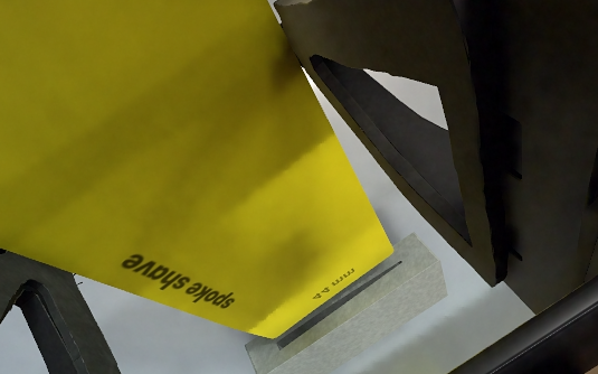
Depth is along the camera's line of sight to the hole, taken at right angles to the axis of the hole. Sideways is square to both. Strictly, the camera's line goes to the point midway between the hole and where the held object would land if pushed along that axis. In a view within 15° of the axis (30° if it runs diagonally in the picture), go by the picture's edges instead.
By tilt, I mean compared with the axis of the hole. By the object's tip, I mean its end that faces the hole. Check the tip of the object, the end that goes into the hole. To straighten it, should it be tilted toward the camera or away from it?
Toward the camera

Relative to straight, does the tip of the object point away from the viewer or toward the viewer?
away
